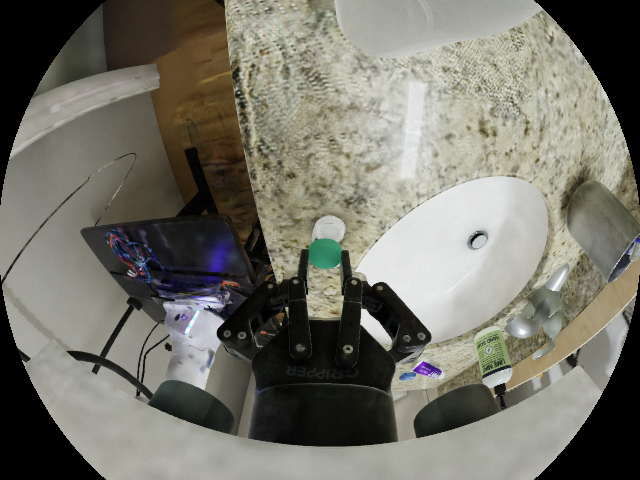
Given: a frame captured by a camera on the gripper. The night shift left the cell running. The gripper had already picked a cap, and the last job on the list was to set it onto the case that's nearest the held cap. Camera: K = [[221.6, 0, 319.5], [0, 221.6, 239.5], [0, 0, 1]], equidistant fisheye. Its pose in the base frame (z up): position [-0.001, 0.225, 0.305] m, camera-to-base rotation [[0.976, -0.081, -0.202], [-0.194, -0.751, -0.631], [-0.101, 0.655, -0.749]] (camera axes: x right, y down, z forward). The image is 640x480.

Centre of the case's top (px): (329, 234)
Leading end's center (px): (325, 251)
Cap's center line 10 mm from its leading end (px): (324, 259)
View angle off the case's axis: 39.7°
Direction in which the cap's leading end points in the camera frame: [0.08, -0.64, 0.76]
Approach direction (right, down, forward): [0.10, -0.66, 0.75]
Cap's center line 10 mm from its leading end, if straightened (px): (324, 259)
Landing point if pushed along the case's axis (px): (326, 239)
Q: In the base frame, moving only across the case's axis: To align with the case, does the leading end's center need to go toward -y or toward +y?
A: +y
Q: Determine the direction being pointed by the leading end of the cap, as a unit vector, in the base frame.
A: [-0.02, -0.02, -1.00]
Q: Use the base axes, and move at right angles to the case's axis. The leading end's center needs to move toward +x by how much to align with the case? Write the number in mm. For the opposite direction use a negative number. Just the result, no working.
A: 4
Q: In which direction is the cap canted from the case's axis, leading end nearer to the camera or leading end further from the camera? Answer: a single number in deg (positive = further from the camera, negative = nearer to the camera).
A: 1.2
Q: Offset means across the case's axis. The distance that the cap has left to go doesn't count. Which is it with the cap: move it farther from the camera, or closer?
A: Move it closer to the camera, 7 mm.
